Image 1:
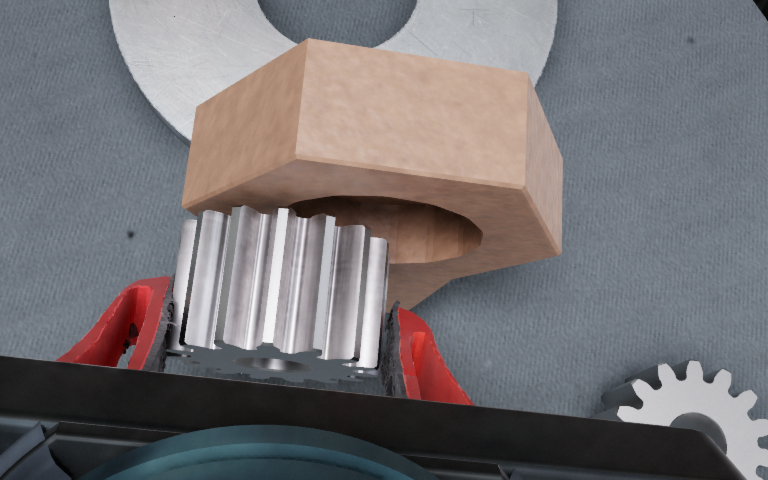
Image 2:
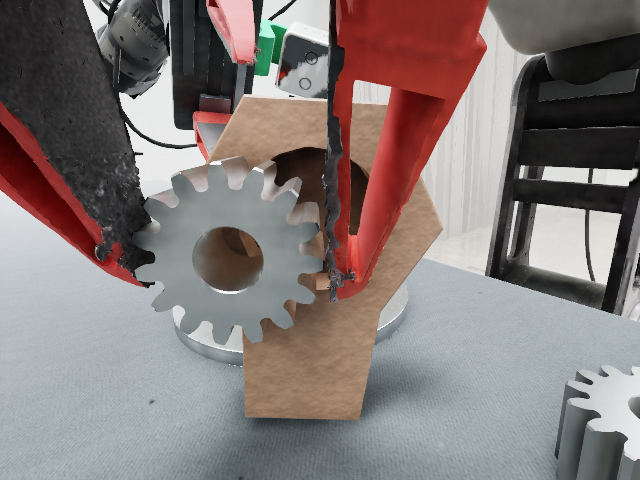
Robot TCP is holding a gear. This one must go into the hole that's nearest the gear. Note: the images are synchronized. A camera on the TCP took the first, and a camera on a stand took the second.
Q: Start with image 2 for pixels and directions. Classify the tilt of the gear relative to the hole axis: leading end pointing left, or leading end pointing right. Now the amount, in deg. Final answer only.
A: 0°
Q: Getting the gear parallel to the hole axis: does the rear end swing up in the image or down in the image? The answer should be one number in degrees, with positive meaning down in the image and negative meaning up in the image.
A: 0
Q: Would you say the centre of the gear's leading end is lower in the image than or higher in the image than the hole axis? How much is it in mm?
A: 1.8 mm lower
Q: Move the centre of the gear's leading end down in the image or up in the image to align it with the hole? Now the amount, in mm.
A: 1.8 mm up
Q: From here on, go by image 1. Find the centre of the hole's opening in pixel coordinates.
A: [377, 233]
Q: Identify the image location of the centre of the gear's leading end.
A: [287, 240]
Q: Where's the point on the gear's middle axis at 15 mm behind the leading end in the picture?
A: [279, 312]
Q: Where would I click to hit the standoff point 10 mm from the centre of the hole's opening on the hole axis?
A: [373, 280]
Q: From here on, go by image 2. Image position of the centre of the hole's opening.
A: [311, 222]
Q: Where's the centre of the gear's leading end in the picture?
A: [248, 231]
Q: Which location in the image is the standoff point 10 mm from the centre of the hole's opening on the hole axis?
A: [311, 231]
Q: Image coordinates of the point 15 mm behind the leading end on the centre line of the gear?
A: [237, 246]
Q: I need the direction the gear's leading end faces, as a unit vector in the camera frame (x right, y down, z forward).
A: [-0.01, -0.27, 0.96]
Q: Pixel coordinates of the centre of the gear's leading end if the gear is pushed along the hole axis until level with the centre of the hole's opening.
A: [250, 229]
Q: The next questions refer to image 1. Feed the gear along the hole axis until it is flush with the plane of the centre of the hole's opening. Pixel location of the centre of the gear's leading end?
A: [289, 226]
